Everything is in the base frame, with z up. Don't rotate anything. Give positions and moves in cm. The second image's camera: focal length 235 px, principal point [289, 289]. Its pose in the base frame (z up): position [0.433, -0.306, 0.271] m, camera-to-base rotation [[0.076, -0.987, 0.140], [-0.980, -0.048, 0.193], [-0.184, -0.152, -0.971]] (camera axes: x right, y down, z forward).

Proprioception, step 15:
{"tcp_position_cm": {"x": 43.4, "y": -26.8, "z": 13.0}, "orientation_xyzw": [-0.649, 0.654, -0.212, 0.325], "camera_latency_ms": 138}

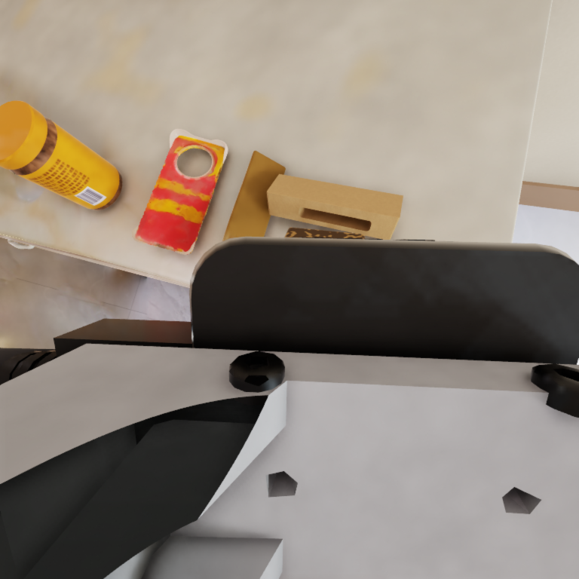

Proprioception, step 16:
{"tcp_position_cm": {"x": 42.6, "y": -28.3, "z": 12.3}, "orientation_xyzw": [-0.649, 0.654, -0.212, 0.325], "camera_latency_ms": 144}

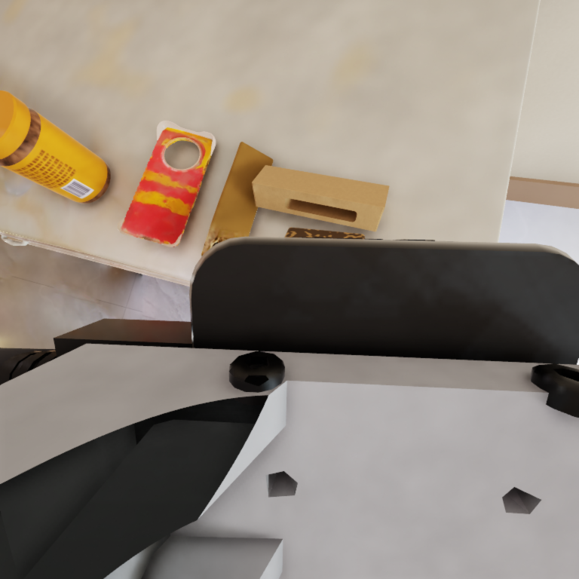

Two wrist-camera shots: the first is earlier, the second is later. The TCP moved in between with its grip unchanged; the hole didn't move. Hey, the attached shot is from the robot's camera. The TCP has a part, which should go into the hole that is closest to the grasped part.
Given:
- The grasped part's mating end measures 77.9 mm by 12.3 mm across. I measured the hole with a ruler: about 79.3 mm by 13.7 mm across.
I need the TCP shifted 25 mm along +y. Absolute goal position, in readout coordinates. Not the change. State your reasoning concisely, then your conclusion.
Now at {"x": 42.6, "y": -28.3, "z": 12.3}
Move by {"x": 0.0, "y": 2.5, "z": 0.0}
x: 42.6 + 0.0 = 42.6
y: -28.3 + 2.5 = -25.8
z: 12.3 + 0.0 = 12.3
Answer: {"x": 42.6, "y": -25.8, "z": 12.3}

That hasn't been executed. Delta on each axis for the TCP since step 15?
{"x": -0.8, "y": -1.5, "z": -0.7}
